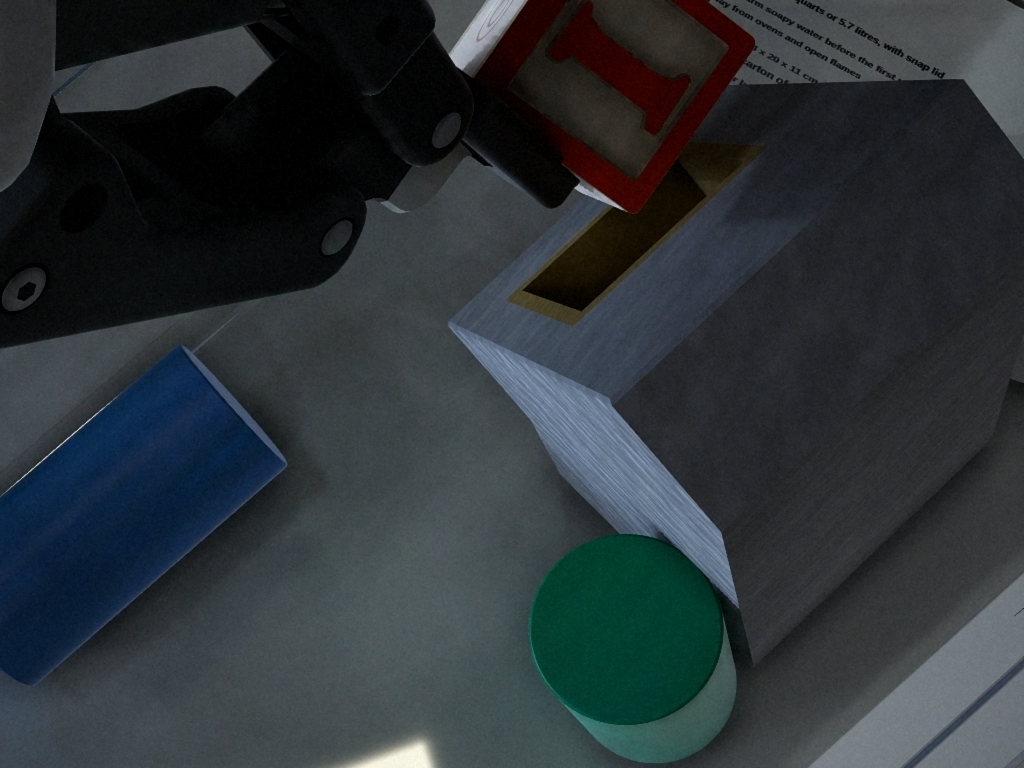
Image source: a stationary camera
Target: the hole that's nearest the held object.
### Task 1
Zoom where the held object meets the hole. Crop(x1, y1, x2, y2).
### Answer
crop(310, 0, 930, 620)
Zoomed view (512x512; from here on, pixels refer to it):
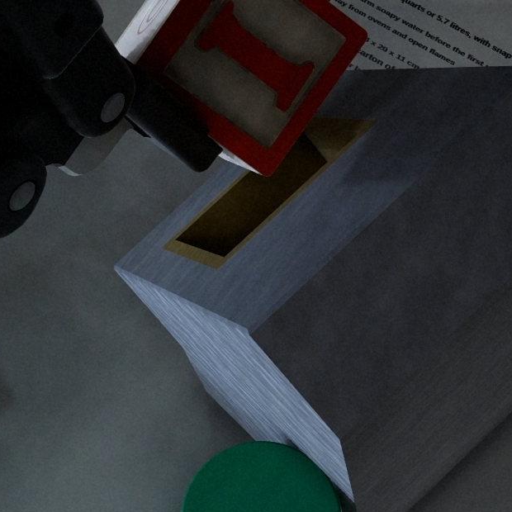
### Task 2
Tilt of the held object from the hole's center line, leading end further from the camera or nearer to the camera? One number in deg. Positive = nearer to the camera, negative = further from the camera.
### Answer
-2
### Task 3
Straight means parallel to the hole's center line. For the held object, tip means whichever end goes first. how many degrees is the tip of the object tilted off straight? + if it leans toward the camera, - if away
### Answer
-2°
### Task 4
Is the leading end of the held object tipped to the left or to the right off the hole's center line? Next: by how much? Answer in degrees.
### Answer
right, 14°
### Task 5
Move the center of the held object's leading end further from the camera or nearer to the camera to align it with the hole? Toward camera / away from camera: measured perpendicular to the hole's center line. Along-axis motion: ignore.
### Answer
nearer
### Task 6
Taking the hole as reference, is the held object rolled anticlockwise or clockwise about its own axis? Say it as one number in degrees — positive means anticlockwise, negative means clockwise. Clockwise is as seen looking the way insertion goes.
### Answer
-4
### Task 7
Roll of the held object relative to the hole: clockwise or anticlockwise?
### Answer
clockwise
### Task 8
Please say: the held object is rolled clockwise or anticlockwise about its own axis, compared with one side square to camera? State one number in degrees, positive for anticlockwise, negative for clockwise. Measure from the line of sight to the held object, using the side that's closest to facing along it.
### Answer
6
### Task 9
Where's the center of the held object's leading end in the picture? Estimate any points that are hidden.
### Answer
(295, 101)
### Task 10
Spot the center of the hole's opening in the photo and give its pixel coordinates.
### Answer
(263, 187)
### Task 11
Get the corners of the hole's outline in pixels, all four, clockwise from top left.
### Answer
(175, 239), (298, 126), (361, 130), (224, 257)
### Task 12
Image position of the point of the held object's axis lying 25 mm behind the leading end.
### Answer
(182, 16)
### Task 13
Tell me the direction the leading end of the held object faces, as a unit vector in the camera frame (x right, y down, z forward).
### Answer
[0.79, 0.55, 0.26]
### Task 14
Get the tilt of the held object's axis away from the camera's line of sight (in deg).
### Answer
75°
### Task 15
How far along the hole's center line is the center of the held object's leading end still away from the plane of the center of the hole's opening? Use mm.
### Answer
7.3 mm
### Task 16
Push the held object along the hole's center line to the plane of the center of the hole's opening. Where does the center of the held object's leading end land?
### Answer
(321, 133)
